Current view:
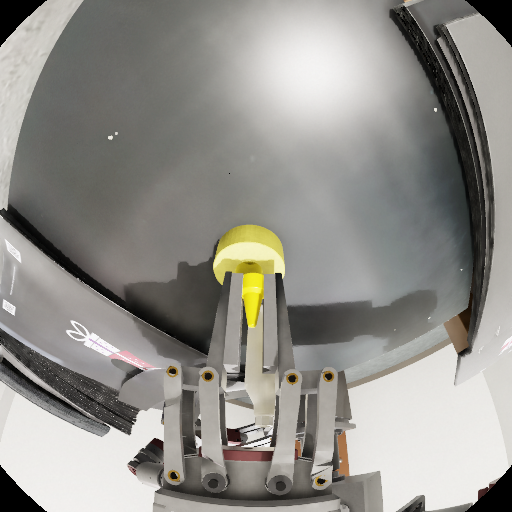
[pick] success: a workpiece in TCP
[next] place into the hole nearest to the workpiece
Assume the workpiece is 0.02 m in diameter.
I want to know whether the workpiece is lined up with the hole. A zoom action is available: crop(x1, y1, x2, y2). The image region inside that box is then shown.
crop(180, 220, 300, 340)
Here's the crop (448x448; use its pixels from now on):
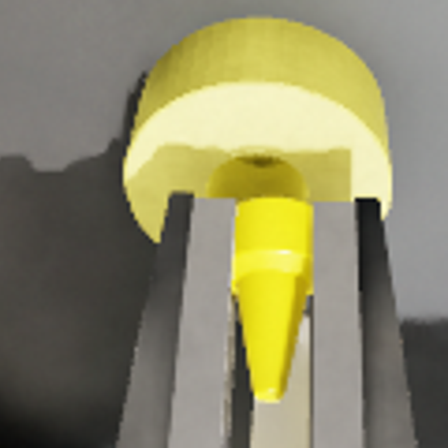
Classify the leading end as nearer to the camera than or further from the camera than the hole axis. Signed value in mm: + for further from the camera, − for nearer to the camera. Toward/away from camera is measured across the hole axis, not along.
-8.1
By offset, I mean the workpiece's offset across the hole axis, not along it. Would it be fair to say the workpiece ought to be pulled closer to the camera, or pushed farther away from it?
pushed
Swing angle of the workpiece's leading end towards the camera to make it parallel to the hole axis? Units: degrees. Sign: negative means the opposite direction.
-14
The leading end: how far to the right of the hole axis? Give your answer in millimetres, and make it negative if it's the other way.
3.7
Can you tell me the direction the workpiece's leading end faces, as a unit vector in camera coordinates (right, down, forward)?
[0.02, -0.80, 0.60]
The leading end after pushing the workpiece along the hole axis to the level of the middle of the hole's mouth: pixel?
[276, 164]
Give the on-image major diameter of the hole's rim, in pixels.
102 px
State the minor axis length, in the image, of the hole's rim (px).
74 px
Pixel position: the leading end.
[274, 223]
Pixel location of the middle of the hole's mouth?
[257, 193]
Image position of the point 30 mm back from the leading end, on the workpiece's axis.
[269, 375]
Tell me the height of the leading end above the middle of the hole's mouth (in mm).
16.6 mm
